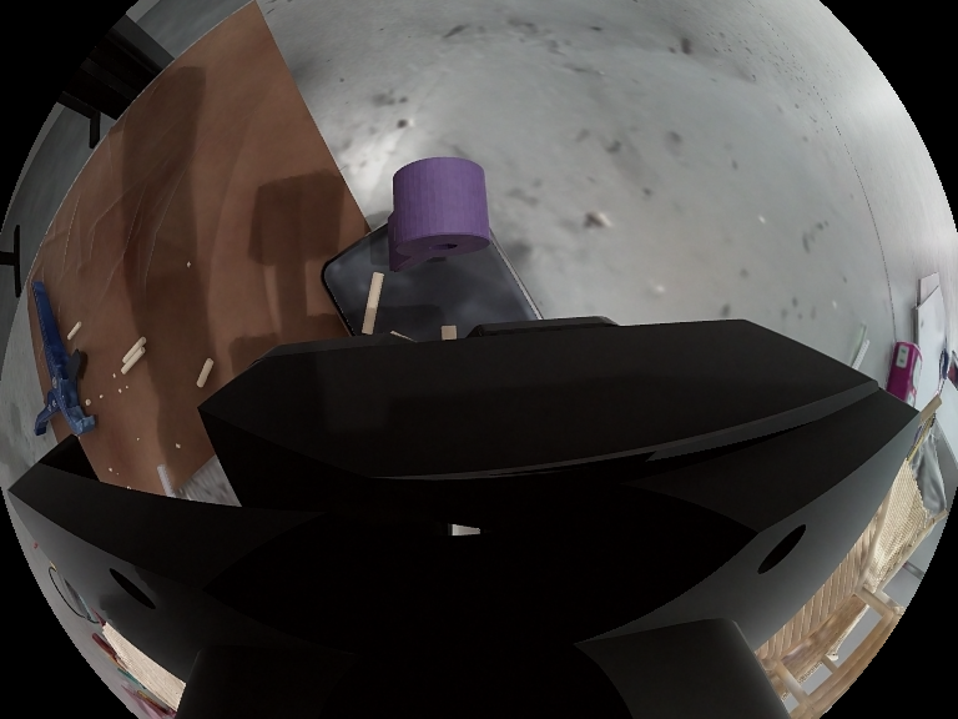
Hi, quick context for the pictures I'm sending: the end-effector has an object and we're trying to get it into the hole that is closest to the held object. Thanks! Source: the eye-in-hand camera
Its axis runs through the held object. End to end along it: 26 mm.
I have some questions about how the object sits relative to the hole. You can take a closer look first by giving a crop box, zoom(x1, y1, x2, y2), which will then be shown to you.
zoom(380, 190, 540, 350)
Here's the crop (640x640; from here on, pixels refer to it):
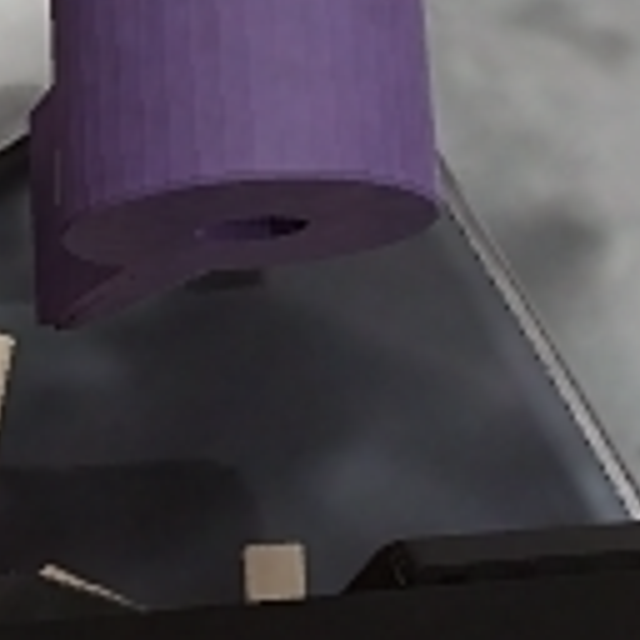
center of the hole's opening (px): (251, 229)
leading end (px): (271, 545)
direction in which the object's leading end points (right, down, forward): [-0.08, -0.99, -0.10]
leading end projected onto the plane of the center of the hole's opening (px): (248, 234)
